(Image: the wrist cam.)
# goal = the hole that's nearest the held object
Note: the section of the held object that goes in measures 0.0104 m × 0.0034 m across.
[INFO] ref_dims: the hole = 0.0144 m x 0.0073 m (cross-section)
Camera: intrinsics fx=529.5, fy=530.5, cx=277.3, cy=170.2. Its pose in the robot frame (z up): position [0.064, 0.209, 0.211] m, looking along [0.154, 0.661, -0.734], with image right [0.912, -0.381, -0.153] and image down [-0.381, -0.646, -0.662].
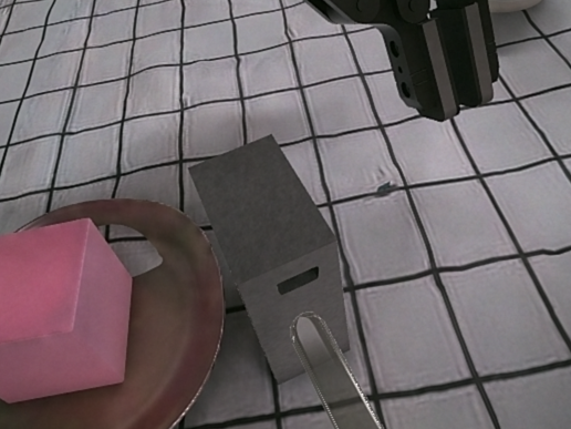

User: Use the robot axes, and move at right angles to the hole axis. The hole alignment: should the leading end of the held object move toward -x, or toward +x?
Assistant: +x
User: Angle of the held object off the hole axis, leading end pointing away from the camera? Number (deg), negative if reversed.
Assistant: 1
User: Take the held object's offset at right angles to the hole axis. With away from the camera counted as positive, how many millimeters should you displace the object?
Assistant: 9.1 mm
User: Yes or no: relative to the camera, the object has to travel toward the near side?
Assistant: No
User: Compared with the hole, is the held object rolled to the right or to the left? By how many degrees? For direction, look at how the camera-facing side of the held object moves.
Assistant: left, 19°
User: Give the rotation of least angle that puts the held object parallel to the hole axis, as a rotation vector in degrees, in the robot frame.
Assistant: [1, 0, -1]
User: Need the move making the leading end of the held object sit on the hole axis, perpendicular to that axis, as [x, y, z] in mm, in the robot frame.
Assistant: [5.0, 0.0, -8.6]
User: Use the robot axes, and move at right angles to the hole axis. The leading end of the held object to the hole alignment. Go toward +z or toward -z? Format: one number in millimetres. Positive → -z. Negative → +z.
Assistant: 8.6
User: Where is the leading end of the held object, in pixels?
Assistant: (300, 316)
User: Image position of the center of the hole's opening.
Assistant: (298, 281)
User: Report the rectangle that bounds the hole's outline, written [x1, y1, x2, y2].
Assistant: [276, 266, 318, 294]
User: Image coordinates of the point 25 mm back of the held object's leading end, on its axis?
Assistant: (344, 399)
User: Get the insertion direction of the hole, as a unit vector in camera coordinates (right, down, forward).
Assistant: [-0.38, -0.65, 0.66]
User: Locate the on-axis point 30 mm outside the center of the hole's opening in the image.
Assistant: (343, 368)
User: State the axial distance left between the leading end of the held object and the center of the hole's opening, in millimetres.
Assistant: 15.4 mm
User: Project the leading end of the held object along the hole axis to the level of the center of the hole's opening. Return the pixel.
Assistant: (279, 273)
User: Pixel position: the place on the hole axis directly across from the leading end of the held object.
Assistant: (320, 322)
